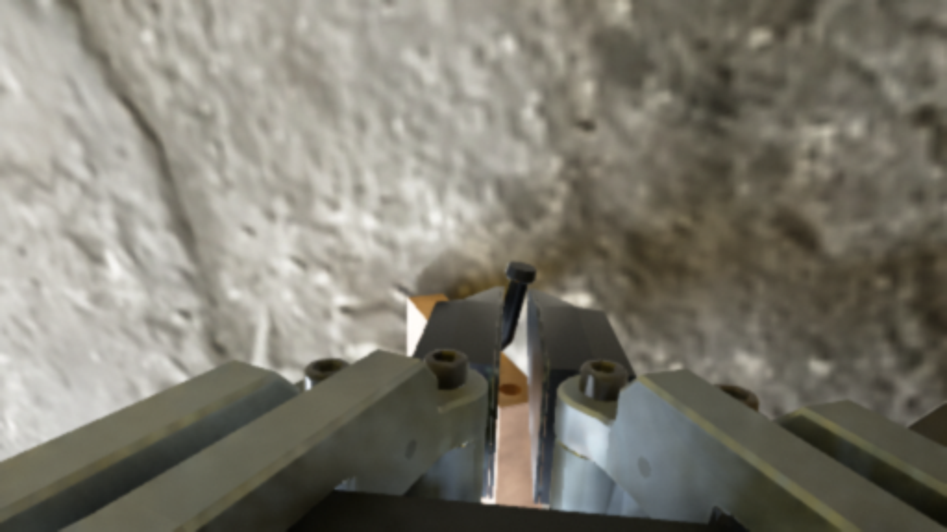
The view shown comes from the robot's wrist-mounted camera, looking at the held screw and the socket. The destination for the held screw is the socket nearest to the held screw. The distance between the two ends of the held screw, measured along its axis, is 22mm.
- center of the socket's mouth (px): (510,389)
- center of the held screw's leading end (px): (501,350)
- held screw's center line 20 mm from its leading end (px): (520,274)
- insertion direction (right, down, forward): [-0.03, 0.96, 0.28]
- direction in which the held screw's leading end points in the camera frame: [-0.21, 0.93, 0.30]
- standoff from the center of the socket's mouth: 5 mm
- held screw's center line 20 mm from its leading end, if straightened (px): (504,272)
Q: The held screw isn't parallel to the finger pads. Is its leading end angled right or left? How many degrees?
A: left, 11 degrees
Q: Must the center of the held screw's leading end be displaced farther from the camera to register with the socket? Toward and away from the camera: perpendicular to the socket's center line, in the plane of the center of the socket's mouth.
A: no
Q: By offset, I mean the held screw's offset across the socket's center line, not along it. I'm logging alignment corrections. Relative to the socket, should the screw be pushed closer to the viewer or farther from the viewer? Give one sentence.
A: It should be pushed closer to the viewer.
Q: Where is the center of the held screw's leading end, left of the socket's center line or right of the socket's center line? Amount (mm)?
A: left, 3 mm
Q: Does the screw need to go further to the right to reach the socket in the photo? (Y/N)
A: Y
